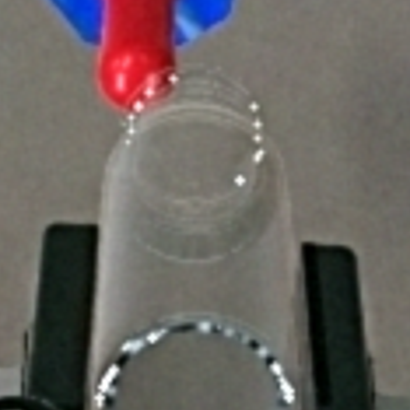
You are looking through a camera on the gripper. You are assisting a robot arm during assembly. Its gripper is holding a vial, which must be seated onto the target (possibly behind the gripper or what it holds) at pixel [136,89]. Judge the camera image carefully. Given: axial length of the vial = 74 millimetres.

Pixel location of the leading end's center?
(194, 130)

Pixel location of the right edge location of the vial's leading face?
(269, 131)

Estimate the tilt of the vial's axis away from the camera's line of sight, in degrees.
26.6

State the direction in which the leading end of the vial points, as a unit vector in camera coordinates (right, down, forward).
[0.02, -0.48, 0.88]

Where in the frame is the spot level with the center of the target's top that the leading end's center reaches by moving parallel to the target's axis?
(194, 109)

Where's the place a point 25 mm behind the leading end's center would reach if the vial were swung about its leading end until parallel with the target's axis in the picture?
(195, 220)

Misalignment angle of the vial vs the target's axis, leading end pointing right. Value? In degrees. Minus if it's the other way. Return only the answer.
0.4

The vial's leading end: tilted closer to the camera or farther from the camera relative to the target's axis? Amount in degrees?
4.5° farther

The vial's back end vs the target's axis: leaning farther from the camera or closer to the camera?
Closer

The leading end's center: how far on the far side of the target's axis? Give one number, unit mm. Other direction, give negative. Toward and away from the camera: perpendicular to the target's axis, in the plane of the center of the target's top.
3.6

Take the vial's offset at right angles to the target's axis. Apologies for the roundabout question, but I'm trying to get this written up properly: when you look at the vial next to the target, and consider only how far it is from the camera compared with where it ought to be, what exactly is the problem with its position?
It's too far from the camera

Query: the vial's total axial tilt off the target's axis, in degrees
4.5

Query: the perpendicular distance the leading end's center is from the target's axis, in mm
9.8
